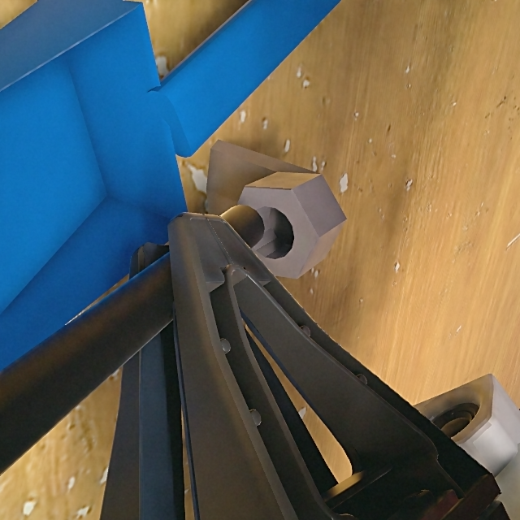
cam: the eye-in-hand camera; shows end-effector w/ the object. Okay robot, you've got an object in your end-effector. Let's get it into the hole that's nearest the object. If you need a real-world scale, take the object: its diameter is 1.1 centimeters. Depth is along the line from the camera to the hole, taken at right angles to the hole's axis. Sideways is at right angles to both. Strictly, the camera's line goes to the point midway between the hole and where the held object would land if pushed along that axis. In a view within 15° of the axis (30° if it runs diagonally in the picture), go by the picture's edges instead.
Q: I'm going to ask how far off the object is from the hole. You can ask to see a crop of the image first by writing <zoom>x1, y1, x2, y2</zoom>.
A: <zoom>180, 140, 340, 300</zoom>
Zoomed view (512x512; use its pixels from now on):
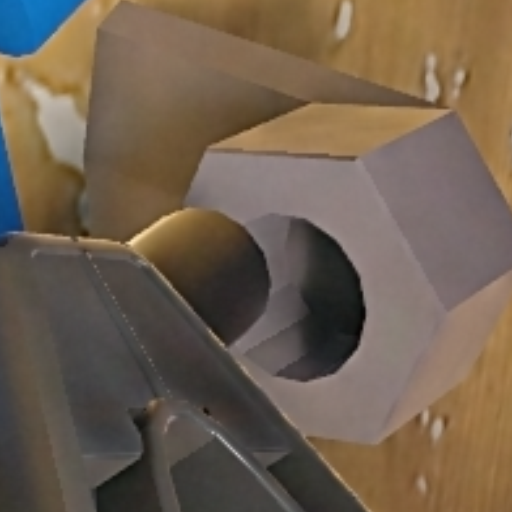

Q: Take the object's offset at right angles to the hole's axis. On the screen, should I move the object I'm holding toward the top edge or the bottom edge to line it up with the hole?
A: bottom

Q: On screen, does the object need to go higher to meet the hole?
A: No

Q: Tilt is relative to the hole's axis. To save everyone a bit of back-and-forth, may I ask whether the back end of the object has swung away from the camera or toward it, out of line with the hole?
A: Toward

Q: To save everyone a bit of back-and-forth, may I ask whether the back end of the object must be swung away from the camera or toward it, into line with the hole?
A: Away

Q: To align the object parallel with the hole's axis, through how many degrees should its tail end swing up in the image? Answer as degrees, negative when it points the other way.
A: 6

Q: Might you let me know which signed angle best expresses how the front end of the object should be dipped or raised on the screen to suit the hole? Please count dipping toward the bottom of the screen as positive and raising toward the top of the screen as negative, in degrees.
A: +6°

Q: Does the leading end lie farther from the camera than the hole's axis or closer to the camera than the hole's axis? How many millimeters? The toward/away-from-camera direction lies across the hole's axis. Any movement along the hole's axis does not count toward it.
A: 4 mm closer

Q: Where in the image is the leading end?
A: (211, 270)

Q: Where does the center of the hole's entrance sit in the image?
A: (288, 298)

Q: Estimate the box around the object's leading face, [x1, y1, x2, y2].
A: [147, 204, 276, 335]

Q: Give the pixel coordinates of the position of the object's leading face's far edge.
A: (159, 300)

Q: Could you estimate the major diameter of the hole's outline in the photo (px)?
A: 175

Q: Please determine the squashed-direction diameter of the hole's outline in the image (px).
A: 142

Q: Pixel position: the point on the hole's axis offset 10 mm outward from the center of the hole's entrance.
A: (225, 334)

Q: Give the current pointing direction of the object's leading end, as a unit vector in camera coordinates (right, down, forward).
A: [0.38, -0.37, 0.85]

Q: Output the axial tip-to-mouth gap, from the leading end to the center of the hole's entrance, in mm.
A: 12

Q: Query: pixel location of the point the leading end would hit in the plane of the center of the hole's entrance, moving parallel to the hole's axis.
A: (290, 229)

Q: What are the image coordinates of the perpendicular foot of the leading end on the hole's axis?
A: (209, 343)
